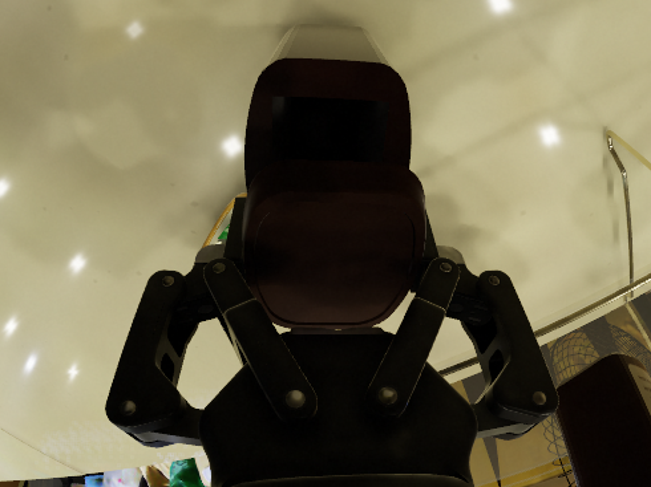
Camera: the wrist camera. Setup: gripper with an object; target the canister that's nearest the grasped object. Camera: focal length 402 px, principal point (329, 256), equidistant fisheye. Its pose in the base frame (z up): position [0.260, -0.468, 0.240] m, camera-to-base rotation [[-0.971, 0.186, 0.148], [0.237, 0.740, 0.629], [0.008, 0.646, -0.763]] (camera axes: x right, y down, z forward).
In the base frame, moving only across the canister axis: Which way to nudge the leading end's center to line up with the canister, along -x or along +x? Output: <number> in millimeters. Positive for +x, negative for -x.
-5.2
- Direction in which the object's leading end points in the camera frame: [-0.03, -0.81, 0.59]
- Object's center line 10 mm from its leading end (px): (331, 272)
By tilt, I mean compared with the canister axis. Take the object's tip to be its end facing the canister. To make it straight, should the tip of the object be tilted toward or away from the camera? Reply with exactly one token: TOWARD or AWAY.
AWAY
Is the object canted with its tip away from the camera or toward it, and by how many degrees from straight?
Tip toward the camera, 14°
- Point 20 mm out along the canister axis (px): (326, 201)
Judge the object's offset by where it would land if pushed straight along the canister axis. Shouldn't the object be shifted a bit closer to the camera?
Yes
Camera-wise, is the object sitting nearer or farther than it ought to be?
farther
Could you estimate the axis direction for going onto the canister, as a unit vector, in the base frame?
[0.00, 0.00, -1.00]
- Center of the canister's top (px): (326, 174)
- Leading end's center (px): (331, 252)
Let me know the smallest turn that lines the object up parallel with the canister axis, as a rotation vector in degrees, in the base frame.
[14, -2, 0]
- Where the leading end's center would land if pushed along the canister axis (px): (330, 232)
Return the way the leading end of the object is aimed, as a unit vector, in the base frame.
[-0.04, -0.23, -0.97]
